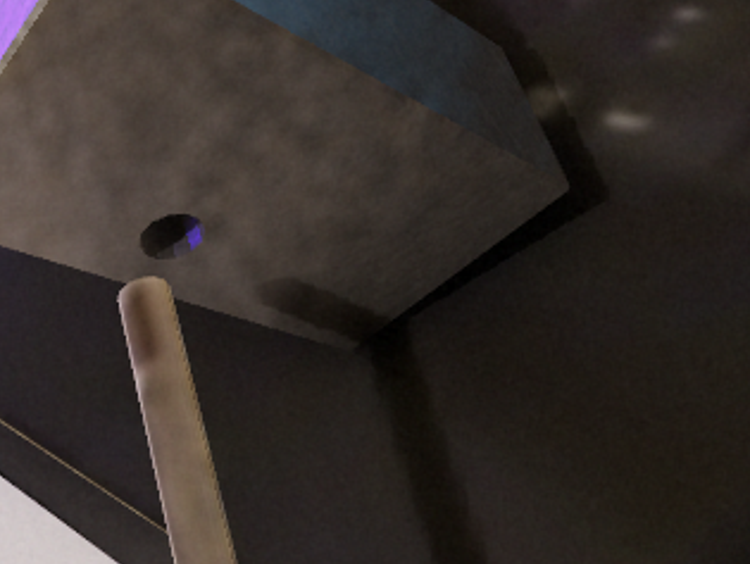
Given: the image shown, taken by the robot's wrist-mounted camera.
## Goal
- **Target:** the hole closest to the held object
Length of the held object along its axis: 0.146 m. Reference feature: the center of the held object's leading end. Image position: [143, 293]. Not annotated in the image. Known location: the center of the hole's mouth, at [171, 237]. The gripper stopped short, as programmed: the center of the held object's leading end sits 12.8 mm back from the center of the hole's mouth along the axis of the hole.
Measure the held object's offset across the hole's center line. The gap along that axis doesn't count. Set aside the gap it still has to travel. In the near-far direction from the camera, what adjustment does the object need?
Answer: Move it farther from the camera.

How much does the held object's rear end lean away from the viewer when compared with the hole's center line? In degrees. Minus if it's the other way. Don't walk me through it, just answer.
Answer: 1

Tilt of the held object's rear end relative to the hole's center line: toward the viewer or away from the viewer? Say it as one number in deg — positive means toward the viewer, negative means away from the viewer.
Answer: -1
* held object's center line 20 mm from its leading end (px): [170, 408]
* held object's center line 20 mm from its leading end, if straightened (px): [170, 406]
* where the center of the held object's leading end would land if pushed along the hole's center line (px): [128, 227]
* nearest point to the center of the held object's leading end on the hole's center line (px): [188, 302]
